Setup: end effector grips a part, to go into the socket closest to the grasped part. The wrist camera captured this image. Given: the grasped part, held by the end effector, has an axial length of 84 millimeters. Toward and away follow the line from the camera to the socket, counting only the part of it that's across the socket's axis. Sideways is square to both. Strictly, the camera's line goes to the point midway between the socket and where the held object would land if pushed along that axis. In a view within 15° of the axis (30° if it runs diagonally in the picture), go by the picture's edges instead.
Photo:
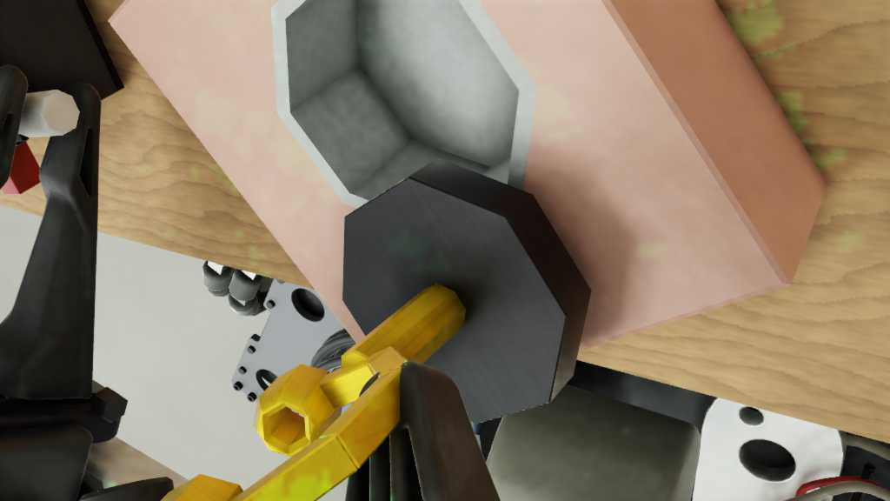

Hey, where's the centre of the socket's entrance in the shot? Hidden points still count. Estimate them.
(394, 102)

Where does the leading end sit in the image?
(473, 282)

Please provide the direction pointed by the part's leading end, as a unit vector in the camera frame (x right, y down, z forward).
[0.55, -0.42, 0.72]

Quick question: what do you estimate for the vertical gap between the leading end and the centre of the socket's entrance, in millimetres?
6.6

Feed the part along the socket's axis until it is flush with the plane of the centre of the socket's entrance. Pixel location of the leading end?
(488, 263)

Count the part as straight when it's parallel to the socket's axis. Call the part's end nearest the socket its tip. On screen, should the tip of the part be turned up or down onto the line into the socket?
up

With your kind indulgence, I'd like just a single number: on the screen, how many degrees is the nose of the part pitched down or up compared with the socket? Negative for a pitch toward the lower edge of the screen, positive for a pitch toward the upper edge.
-7°

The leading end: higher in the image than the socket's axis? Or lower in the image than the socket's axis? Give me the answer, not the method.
Lower
